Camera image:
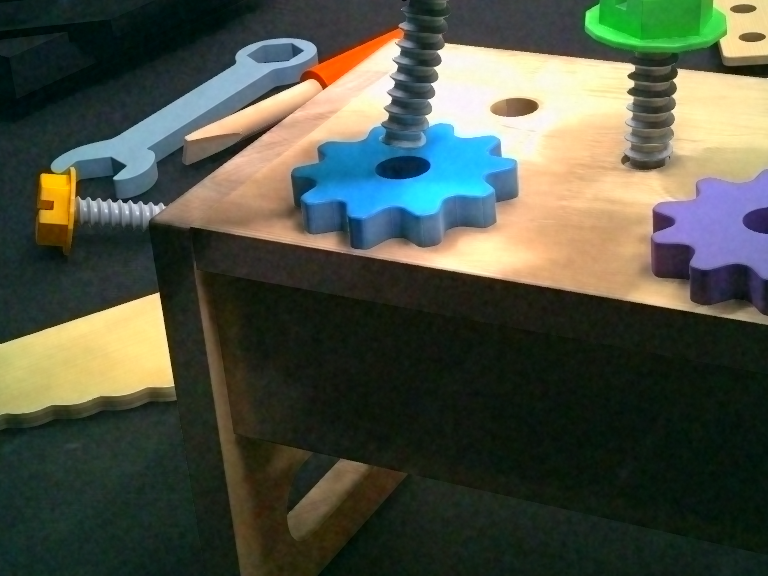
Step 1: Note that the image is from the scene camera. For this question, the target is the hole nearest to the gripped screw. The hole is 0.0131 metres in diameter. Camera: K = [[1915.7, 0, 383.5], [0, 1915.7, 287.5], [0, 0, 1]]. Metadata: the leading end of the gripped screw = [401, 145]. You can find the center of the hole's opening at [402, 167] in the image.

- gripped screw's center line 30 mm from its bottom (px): [423, 24]
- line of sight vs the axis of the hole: 66°
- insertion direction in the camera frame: [0.09, 0.88, 0.47]
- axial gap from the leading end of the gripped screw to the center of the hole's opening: 5.7 mm
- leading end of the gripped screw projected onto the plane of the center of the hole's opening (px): [403, 167]
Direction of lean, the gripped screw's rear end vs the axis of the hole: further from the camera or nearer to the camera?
further
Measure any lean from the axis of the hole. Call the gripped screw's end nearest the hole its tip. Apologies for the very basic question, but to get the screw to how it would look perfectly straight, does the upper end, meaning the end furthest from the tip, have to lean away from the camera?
No
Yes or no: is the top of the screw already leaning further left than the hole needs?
no
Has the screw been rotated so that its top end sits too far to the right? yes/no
yes
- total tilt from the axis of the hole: 16°
